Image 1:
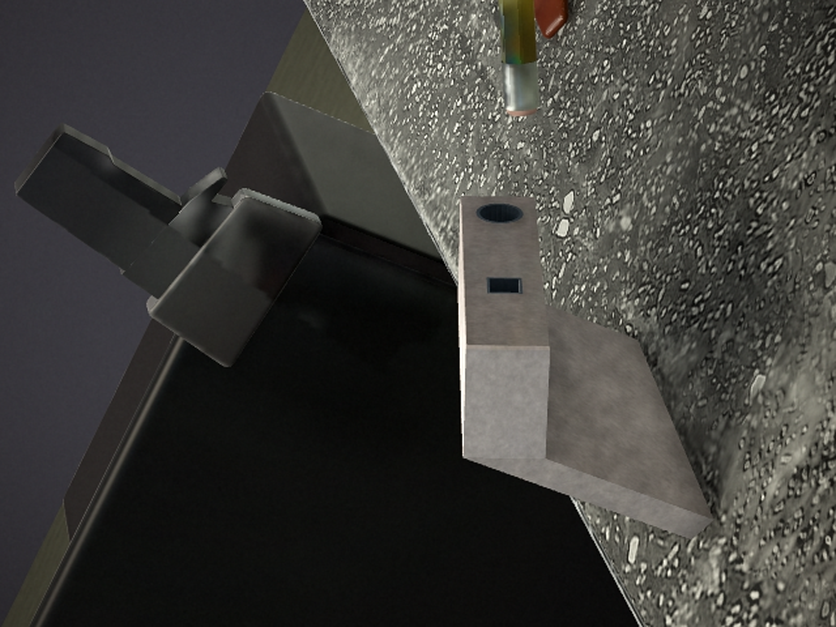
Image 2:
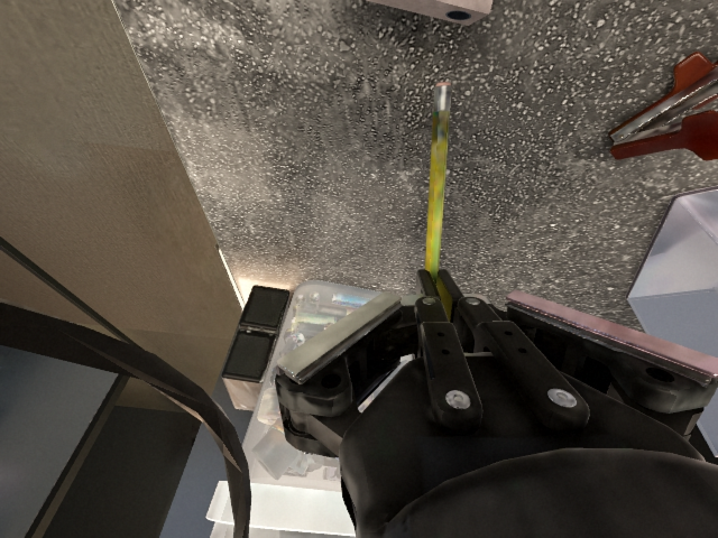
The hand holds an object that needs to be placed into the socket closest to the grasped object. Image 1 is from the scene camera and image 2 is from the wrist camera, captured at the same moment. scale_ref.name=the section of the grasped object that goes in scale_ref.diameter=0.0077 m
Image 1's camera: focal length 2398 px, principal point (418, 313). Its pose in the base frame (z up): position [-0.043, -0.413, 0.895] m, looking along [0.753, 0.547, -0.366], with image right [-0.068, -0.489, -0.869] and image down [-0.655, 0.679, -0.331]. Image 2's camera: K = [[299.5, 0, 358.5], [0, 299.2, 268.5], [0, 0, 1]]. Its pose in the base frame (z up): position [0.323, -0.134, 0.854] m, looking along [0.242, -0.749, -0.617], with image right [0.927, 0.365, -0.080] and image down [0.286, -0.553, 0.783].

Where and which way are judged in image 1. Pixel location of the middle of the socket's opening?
(499, 213)

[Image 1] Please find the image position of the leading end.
(522, 113)

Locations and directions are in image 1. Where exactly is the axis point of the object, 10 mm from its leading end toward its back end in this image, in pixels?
(520, 67)

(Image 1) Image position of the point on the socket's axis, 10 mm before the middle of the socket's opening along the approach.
(501, 171)

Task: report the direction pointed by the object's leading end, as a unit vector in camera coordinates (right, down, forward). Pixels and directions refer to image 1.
[0.06, 0.95, 0.31]

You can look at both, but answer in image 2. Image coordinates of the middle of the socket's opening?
(458, 15)

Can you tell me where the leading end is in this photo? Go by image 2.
(442, 82)

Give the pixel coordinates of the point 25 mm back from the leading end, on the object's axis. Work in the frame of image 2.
(438, 143)

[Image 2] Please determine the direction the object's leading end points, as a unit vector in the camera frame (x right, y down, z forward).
[-0.04, -0.92, -0.38]

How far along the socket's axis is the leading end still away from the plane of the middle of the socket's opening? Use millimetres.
22.7 mm

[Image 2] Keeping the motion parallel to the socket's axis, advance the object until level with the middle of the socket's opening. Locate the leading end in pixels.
(456, 19)

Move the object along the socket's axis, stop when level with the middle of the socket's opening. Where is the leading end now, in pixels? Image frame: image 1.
(518, 211)

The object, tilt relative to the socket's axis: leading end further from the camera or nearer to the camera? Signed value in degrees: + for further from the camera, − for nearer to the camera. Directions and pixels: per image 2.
+1

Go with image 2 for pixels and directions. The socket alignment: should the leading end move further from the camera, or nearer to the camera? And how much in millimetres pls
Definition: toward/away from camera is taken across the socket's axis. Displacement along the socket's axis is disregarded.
4.4 mm nearer

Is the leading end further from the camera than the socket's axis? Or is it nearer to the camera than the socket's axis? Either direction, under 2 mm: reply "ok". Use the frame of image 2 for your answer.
further

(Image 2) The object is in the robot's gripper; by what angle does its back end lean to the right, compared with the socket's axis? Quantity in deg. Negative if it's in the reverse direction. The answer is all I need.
+10

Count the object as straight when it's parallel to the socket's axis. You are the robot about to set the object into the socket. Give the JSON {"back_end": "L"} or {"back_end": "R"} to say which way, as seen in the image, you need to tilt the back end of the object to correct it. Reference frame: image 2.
{"back_end": "L"}

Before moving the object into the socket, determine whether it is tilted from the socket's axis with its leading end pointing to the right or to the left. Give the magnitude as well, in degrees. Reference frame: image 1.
5 degrees right

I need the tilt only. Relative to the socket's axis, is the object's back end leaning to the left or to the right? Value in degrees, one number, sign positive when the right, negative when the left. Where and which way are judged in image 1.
-5
